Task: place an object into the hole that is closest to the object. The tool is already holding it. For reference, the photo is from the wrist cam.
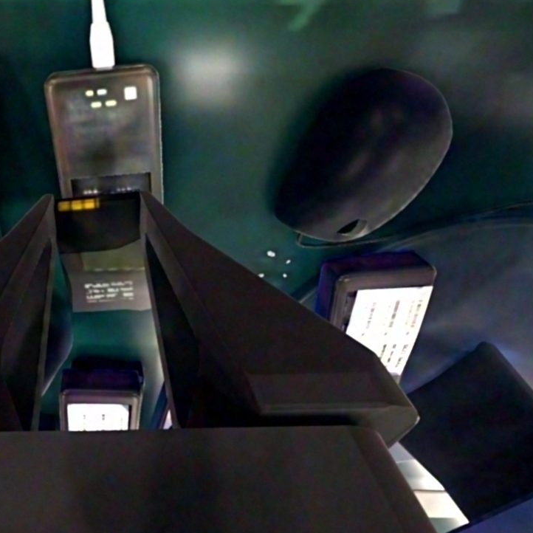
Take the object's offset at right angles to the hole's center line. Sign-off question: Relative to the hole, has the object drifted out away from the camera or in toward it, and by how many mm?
In toward the camera, 8.8 mm
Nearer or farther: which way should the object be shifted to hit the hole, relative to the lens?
Farther
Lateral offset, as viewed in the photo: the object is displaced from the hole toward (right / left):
Left
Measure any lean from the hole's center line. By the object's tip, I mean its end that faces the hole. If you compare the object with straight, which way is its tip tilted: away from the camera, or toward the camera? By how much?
Toward the camera, 6.1 degrees
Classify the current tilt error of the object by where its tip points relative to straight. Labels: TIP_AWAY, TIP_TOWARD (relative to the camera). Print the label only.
TIP_TOWARD
